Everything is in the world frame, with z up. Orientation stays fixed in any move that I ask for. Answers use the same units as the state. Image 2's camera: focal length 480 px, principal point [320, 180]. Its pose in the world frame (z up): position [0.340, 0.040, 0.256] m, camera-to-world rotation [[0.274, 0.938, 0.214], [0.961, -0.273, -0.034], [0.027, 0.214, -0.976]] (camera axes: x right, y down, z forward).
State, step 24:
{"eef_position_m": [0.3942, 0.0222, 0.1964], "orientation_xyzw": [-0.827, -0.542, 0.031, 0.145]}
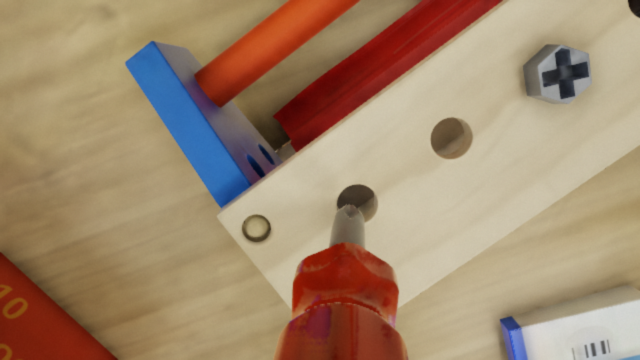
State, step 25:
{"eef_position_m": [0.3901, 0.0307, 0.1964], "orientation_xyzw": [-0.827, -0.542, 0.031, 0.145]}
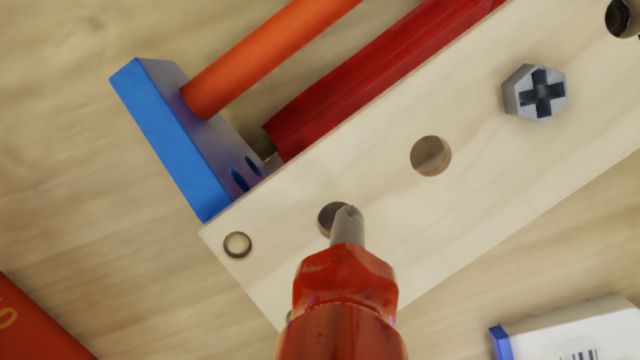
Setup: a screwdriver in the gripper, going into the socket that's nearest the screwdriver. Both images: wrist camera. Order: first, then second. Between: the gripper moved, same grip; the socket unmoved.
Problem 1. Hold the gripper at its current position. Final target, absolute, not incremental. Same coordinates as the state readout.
[0.3901, 0.0307, 0.1964]
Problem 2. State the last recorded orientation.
[-0.827, -0.542, 0.031, 0.145]
